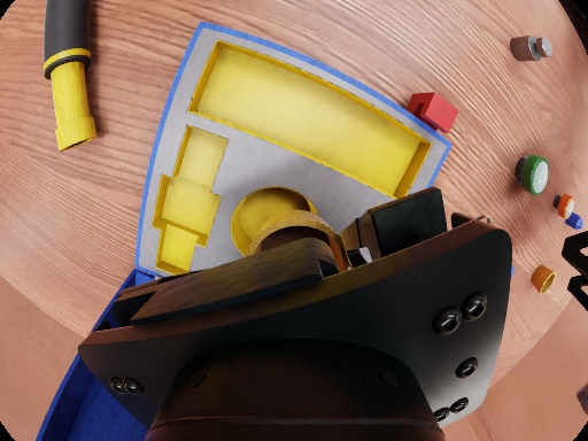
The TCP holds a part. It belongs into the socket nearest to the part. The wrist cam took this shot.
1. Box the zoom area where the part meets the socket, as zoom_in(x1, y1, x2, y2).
zoom_in(170, 140, 410, 380)
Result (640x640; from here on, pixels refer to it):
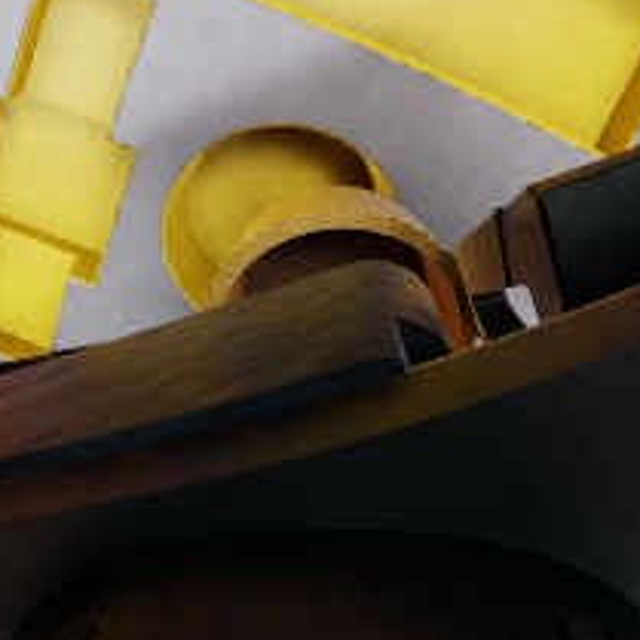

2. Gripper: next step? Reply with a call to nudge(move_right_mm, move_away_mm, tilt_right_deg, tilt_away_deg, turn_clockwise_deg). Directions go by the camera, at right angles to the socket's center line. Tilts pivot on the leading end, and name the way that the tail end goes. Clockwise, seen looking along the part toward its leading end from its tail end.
nudge(-11.9, -9.2, 1, 3, 0)

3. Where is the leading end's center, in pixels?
[334, 283]

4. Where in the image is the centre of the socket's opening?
[282, 241]

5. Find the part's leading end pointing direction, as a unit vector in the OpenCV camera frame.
[-0.04, -0.36, 0.93]

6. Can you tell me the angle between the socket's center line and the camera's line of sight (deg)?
26.5°

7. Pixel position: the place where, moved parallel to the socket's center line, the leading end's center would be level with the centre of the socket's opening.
[332, 271]

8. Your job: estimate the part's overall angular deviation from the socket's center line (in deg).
3.2°
